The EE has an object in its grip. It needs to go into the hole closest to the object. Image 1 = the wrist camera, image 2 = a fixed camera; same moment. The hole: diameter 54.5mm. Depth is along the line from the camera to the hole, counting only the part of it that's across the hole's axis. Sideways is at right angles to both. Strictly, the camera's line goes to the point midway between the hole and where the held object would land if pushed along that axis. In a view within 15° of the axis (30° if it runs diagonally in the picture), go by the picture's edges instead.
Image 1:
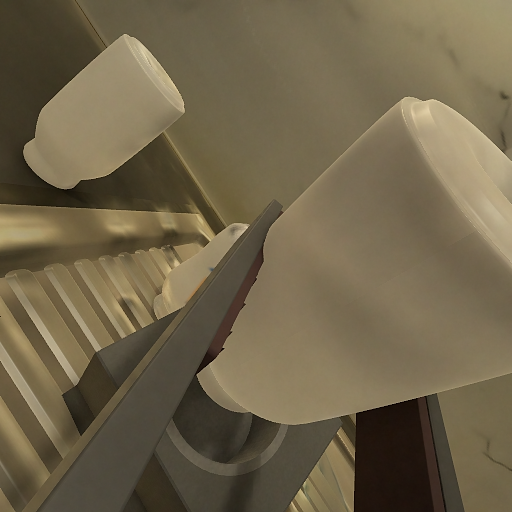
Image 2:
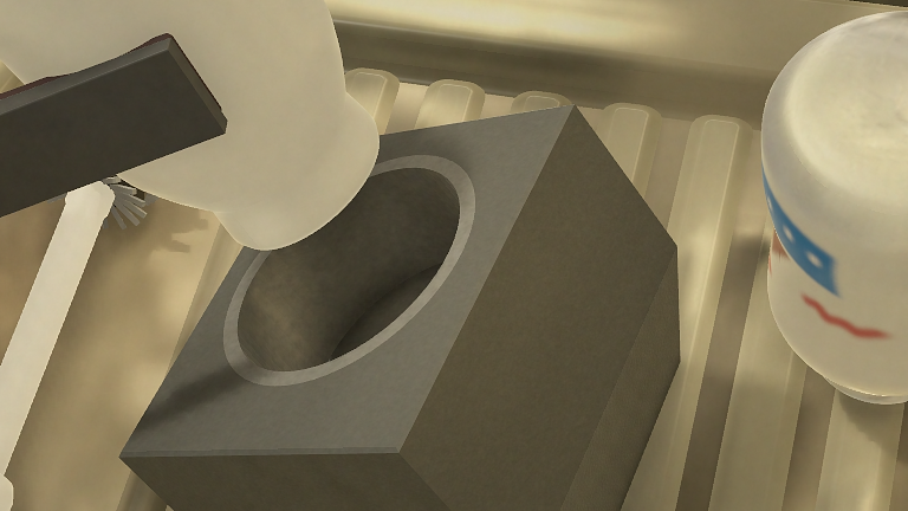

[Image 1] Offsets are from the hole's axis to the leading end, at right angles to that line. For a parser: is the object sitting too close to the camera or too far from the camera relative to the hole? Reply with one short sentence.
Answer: It is too close to the camera.
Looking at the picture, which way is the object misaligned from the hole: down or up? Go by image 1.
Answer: Up
